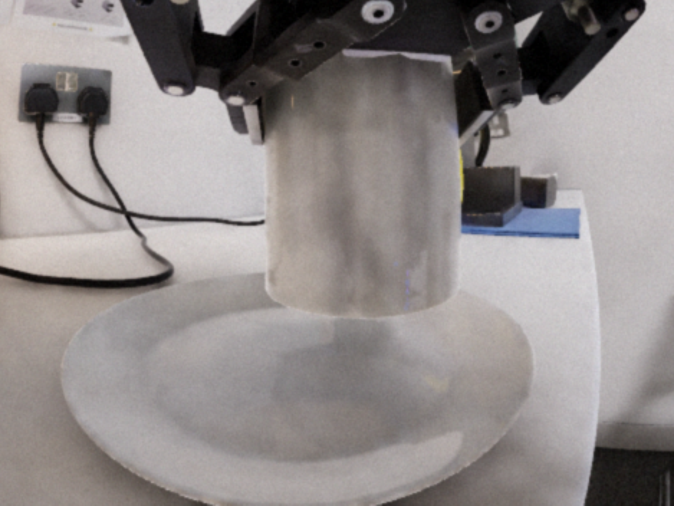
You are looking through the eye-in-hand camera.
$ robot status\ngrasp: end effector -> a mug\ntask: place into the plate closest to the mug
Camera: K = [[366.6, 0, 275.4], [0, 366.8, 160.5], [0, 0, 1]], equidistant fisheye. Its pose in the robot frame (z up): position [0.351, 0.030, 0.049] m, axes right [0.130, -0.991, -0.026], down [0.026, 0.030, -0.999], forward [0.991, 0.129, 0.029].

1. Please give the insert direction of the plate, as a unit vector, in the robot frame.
[0.00, 0.00, -1.00]
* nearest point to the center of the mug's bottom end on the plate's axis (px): (297, 293)
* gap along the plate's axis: 16 mm
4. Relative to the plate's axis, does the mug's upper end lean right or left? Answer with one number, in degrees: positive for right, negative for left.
0
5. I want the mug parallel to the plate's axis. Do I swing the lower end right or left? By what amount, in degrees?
0°
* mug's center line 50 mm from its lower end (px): (362, 168)
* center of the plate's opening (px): (298, 329)
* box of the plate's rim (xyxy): [68, 271, 527, 501]
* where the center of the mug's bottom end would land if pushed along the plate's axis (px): (361, 320)
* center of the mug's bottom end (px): (362, 286)
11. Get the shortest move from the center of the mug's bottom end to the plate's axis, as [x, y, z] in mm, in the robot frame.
[-8.2, 27.1, 0.0]
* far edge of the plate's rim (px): (310, 271)
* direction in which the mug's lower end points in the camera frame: [0.02, 1.00, -0.07]
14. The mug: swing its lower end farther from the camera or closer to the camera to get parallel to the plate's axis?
farther
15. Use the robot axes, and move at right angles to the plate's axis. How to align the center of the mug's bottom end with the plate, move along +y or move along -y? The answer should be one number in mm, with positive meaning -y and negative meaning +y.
-27
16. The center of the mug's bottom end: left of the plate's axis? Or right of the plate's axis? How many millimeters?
right, 27 mm
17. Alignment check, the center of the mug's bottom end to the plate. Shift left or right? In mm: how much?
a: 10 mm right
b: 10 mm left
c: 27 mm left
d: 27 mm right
c
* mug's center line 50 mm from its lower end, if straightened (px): (362, 168)
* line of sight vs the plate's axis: 65°
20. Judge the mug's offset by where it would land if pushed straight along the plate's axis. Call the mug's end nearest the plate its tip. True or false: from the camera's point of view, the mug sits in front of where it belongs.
False
